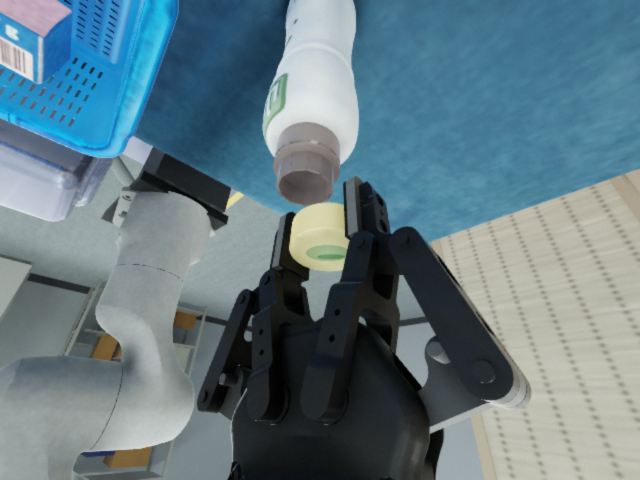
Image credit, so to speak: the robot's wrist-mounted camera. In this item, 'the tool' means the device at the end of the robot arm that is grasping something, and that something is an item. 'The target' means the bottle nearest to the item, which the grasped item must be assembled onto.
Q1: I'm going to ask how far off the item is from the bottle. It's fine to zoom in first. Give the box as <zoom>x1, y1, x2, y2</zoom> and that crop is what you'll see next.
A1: <zoom>220, 120, 410, 310</zoom>
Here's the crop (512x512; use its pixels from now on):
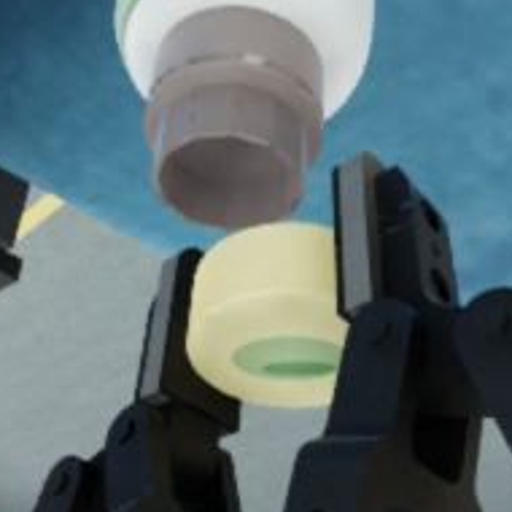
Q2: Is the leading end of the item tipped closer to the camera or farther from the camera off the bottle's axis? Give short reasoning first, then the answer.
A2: If it were straight, the item would be seen about 57° from end-on
It's seen about 52° from end-on
Its back end leans 57 - 52 = 5° closer to the camera, so its leading end points farther from the camera
Final answer: farther
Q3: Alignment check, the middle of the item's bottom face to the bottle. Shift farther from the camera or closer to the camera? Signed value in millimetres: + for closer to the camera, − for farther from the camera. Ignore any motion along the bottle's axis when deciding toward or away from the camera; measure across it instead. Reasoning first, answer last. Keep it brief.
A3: Leading end at (292, 285), bottle at (228, 186)
Gap along the axis ≈ 25.9 mm
Pushed straight on, it lands at (296, 187)
Its miss has a component of 3.4 px closer to the camera
Scale that way ≈ 2.93 px/mm
Offset = 3.4 / 2.93 = 1.2 mm
Final answer: -1.2
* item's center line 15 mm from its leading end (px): (290, 346)
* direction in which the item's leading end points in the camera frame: [0.04, -0.81, 0.58]
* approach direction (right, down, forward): [0.05, -0.86, 0.50]
